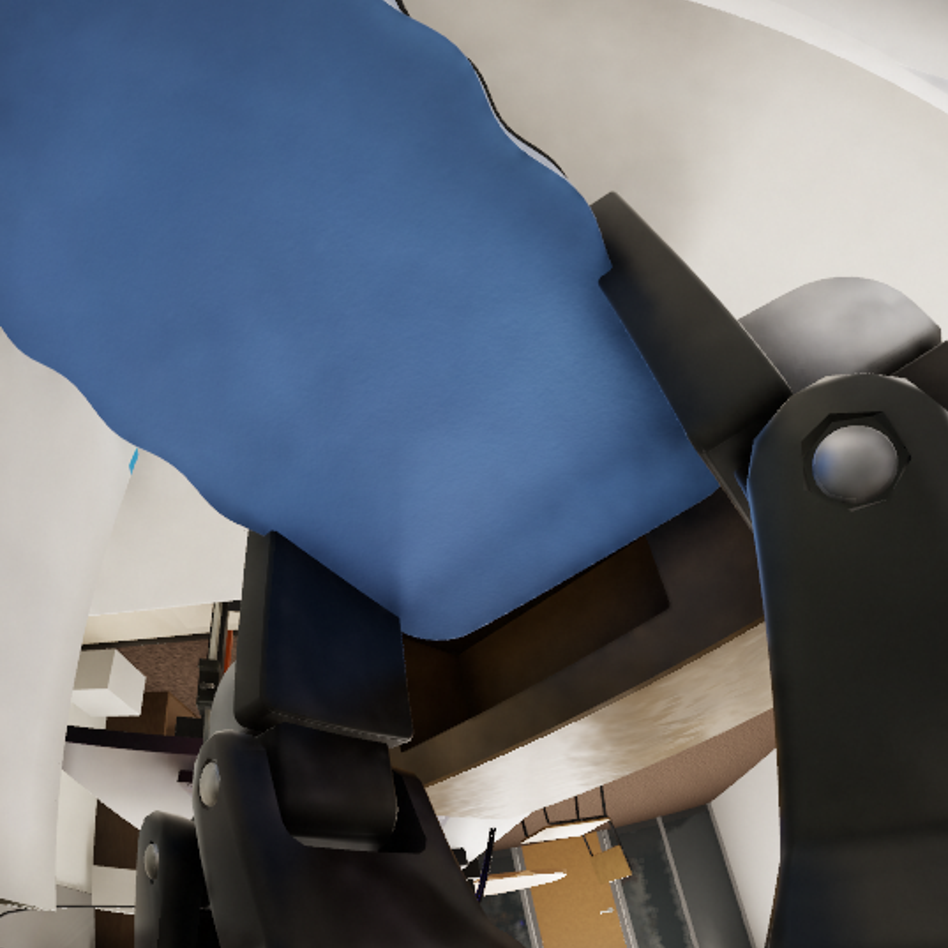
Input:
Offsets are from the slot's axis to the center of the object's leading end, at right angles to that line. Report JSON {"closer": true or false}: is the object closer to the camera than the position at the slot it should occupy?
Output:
{"closer": true}
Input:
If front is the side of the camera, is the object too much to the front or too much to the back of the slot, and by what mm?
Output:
Too much to the front, 7.3 mm.
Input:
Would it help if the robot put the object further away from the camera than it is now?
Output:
Yes
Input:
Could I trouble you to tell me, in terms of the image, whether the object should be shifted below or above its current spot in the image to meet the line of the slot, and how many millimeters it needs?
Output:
Below, 18.9 mm
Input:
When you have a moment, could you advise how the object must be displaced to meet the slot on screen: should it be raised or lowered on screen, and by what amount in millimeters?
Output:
Lowered, 18.9 mm
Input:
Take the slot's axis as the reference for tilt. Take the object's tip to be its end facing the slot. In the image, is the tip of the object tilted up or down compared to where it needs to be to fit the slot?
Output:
down
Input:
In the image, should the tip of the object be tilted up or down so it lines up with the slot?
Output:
up
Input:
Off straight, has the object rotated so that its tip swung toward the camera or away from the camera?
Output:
Toward the camera
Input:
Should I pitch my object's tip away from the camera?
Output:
Yes.
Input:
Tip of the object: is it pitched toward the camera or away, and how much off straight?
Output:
Toward, 4°
